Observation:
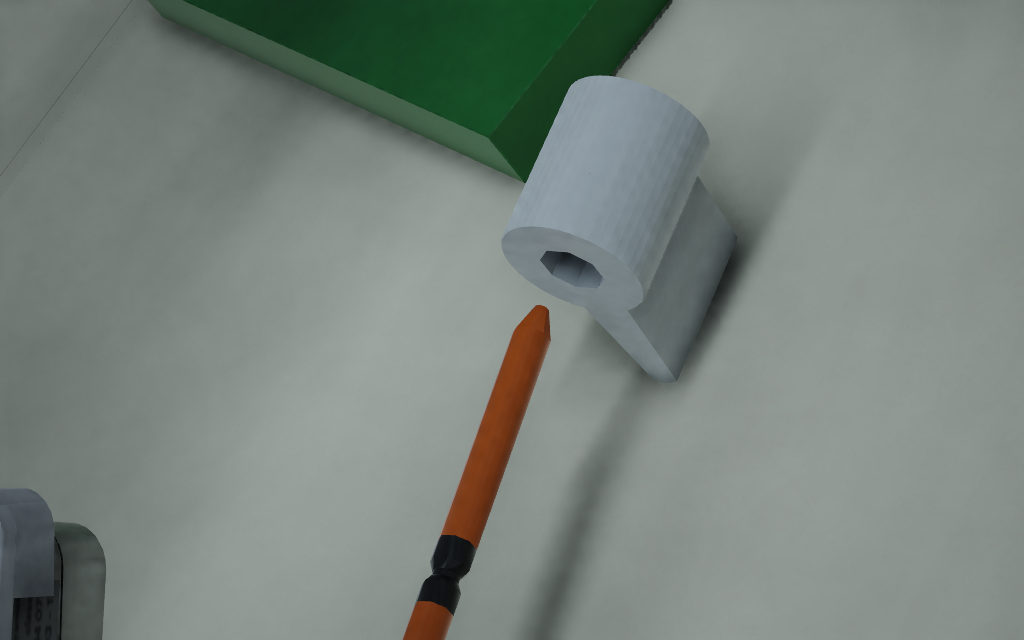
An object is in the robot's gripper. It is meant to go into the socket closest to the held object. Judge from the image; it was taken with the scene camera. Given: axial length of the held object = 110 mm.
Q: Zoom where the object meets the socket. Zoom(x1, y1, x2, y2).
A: zoom(350, 180, 670, 500)
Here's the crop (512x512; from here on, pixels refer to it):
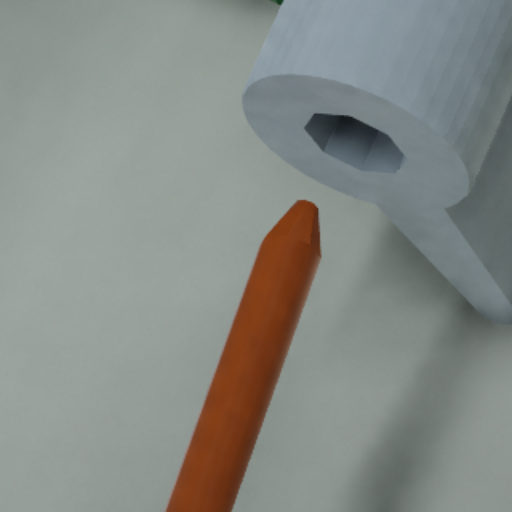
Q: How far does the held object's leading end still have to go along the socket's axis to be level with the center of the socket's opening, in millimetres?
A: 11 mm
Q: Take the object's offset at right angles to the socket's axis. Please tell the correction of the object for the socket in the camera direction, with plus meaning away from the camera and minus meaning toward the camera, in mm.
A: +3 mm
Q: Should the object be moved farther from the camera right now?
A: Yes
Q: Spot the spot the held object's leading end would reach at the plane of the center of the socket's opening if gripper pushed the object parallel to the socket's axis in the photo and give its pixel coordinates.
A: (342, 125)
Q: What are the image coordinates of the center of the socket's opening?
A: (355, 143)
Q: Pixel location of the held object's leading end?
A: (306, 206)
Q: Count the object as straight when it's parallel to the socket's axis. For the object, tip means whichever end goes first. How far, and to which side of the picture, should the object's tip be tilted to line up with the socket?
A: 3.8° to the right
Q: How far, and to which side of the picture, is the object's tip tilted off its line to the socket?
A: 3.8° to the left
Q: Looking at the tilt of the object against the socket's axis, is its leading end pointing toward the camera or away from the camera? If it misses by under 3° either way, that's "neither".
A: Away
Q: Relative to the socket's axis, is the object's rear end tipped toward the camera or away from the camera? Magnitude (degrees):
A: Toward, 4.9°
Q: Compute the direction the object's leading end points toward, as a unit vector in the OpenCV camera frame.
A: [0.30, -0.82, 0.48]
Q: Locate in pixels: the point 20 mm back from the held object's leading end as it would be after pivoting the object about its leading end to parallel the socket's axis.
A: (237, 360)
